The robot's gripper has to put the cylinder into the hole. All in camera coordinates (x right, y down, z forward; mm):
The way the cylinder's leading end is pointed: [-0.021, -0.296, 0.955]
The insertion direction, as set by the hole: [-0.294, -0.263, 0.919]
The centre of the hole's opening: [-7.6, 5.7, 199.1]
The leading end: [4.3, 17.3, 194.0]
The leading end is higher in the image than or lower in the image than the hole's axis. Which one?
lower

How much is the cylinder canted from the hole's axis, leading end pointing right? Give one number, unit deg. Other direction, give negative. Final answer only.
+16

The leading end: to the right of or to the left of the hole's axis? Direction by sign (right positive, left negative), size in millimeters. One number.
+9.0

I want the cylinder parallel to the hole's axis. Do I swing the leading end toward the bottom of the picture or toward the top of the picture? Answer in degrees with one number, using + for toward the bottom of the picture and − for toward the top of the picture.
+1
